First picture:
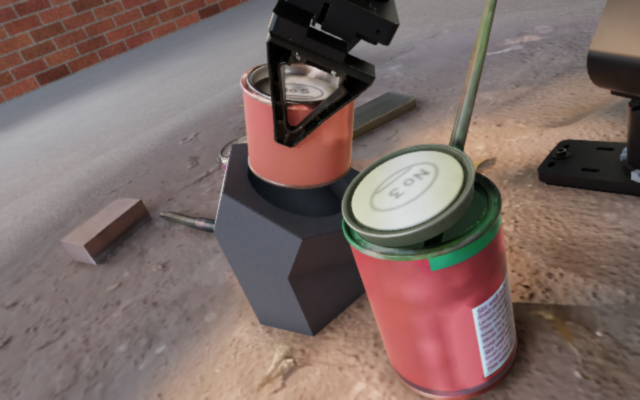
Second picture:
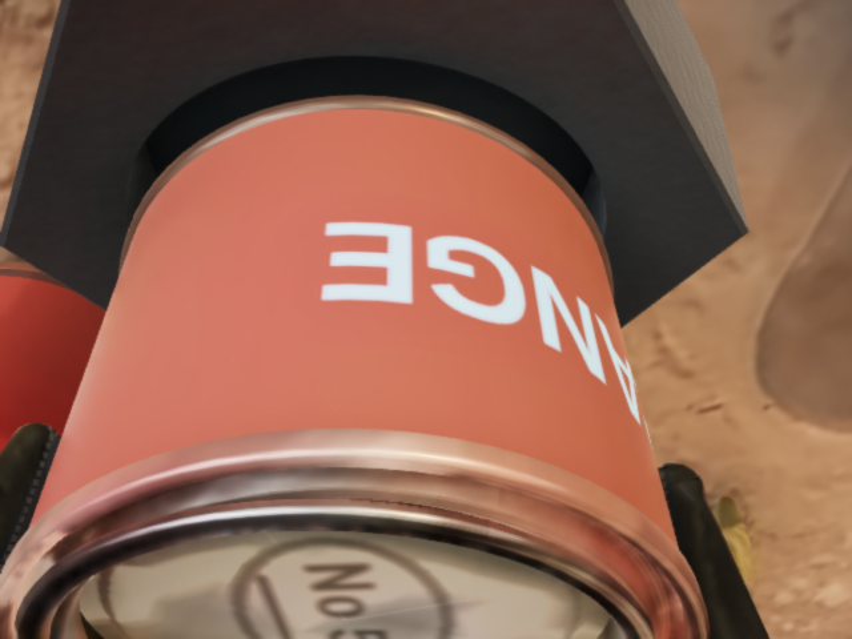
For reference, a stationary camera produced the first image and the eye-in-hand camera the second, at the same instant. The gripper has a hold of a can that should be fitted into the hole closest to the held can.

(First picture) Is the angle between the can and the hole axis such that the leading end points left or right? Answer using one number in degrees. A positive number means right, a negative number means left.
+15

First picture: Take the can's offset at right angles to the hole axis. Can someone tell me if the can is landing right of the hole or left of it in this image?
It's landing left of it.

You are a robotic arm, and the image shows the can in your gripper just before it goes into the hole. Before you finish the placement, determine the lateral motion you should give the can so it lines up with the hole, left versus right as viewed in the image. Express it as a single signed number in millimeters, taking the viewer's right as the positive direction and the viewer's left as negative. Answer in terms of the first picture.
+5.6 mm

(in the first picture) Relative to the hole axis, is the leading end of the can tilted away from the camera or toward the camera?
away

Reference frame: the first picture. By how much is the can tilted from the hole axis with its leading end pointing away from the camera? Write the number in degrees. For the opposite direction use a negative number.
+2

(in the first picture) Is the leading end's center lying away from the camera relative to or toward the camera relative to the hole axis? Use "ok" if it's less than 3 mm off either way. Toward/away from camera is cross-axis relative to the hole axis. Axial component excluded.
ok

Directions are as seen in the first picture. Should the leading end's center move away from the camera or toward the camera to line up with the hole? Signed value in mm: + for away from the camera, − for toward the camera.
0.0
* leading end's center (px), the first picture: (300, 159)
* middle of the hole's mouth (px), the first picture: (300, 181)
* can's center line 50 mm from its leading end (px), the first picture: (300, 99)
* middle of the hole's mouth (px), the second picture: (368, 240)
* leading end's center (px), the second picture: (368, 315)
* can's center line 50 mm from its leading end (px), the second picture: (352, 578)
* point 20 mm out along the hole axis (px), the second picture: (364, 334)
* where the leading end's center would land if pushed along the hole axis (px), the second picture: (372, 221)
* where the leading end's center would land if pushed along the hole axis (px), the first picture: (293, 179)

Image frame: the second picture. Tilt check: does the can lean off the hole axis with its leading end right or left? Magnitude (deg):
right, 1°
